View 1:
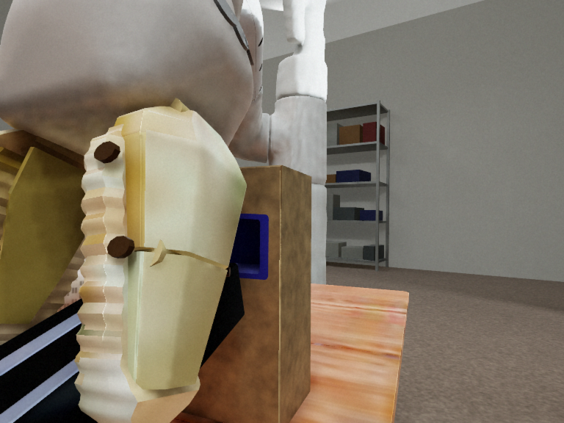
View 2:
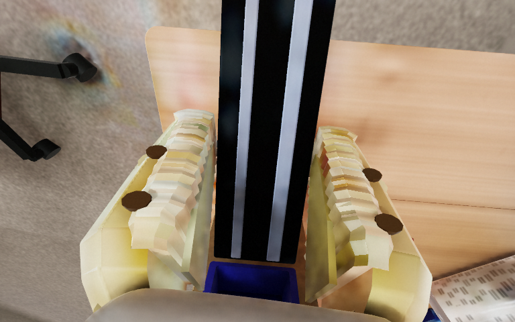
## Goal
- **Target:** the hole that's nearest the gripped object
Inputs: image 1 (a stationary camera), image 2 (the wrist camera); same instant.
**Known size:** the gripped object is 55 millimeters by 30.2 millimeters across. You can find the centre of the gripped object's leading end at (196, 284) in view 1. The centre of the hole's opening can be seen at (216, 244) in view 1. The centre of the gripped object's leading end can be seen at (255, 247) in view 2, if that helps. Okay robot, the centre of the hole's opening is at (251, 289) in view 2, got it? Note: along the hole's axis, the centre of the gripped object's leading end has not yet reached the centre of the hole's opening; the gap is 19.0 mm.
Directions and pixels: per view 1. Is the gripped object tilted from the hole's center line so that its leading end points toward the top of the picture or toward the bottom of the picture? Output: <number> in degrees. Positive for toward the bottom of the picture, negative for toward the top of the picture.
-17
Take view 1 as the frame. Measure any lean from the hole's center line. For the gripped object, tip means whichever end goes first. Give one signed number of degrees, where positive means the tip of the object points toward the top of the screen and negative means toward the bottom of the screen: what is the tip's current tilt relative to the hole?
17
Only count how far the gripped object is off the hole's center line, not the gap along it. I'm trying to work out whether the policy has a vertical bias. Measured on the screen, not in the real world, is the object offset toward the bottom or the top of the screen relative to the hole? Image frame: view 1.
Bottom
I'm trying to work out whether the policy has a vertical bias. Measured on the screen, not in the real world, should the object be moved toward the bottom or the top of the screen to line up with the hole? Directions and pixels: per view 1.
Top
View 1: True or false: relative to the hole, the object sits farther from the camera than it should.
True
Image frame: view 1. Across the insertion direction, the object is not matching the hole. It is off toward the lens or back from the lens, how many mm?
Back from the lens, 5 mm.
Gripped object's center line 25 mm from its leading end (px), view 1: (167, 309)
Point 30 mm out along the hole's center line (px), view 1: (185, 248)
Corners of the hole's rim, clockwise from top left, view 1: (178, 218), (260, 218), (259, 274), (177, 268)
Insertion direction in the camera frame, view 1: [0.37, 0.02, 0.93]
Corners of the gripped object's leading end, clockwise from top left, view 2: (221, 232), (289, 237), (295, 265), (213, 258)
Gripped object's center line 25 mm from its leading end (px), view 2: (257, 216)
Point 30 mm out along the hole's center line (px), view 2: (254, 265)
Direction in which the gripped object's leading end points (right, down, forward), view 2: [-0.08, 0.96, 0.25]
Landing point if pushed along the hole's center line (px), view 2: (253, 262)
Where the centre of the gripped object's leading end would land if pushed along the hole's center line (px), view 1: (216, 279)
